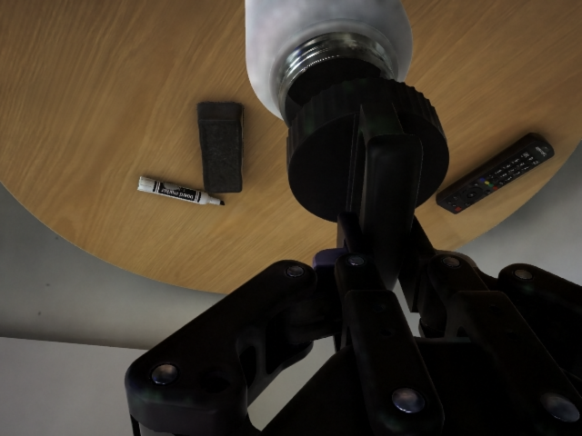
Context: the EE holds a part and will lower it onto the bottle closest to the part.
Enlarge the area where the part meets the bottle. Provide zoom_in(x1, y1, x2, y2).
zoom_in(180, 0, 510, 330)
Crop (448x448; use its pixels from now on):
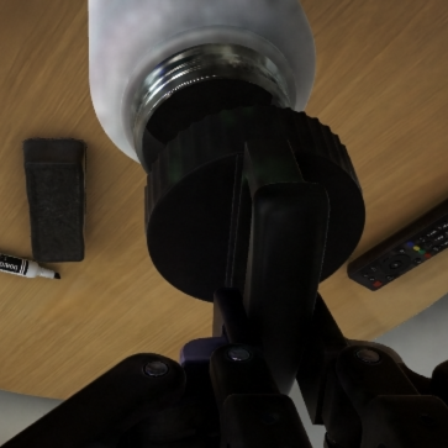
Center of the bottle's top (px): (214, 143)
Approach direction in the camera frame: [-0.07, -0.80, 0.59]
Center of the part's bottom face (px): (246, 194)
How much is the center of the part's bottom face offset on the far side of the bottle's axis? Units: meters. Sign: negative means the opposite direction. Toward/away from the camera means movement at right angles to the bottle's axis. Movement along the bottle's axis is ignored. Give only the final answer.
-0.0002
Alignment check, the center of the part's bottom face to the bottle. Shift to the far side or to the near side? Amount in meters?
Far side, 0.0002 m
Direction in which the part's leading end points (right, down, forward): [-0.01, -0.77, 0.64]
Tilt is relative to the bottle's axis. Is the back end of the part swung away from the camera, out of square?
No
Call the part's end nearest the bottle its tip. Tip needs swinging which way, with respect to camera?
Toward the camera.
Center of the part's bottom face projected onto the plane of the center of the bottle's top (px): (233, 138)
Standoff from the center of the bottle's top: 0.0290 m
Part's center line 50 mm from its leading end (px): (266, 310)
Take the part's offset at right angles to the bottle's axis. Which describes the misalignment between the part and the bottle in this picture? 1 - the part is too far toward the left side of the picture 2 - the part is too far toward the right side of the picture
2
